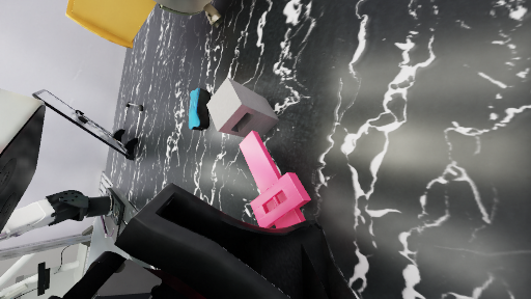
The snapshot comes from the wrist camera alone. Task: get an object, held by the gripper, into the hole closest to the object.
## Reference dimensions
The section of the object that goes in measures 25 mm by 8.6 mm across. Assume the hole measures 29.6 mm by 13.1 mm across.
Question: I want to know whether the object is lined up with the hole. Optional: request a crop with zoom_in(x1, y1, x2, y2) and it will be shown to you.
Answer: zoom_in(190, 100, 320, 230)
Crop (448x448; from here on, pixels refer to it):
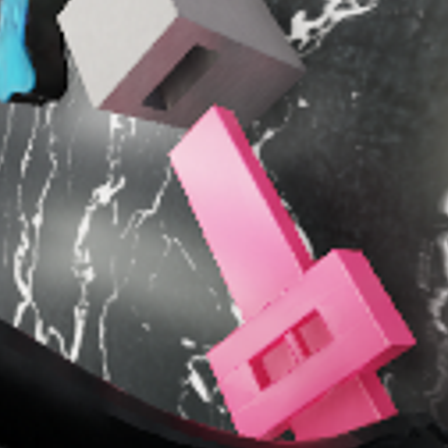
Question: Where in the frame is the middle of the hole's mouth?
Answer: [181, 79]
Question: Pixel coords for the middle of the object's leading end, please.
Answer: [199, 132]
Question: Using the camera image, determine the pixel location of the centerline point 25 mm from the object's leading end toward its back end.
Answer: [228, 190]
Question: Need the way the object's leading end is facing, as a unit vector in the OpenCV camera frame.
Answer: [-0.41, -0.76, 0.50]
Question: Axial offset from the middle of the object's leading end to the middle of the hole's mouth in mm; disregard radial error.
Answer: 15.4 mm
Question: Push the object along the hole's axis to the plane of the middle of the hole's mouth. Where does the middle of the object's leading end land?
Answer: [182, 97]
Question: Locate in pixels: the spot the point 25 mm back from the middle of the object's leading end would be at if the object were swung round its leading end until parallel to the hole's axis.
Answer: [229, 193]
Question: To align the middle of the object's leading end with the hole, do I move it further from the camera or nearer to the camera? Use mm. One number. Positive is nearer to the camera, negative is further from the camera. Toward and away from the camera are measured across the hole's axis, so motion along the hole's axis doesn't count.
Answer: 9.4
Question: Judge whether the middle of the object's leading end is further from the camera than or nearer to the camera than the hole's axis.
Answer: Further
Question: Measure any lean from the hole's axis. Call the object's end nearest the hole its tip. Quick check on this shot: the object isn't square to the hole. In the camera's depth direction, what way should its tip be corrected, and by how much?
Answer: Toward the camera, 5°
